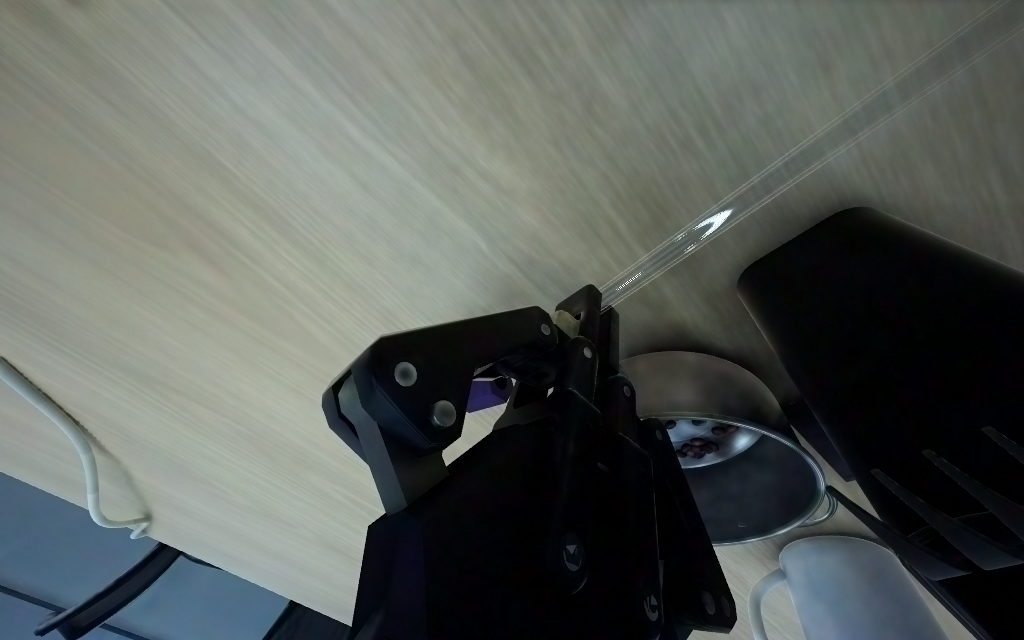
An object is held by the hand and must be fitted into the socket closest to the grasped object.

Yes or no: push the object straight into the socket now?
No. Swing the object's tail end 14° toward the bottom of the picture and 4° further from the camera, pivoting on its leading end. Shift the object 3.9 mm toward the bottom of the picture and 1.1 mm nearer to the camera. Then push it straight in.

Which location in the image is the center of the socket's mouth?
[500, 378]

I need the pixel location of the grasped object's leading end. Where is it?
[502, 370]

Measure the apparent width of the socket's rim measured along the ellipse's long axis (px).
23 px

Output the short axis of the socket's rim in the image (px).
12 px

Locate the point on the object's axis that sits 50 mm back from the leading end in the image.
[578, 316]

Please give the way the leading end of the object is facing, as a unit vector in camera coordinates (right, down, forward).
[-0.69, 0.54, 0.47]

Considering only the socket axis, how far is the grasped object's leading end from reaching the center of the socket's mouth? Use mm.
2.0 mm

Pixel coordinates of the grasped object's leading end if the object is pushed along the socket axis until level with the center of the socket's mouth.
[499, 371]

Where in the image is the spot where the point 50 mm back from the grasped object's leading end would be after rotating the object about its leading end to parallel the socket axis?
[592, 340]

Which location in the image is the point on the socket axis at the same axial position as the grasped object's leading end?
[503, 377]
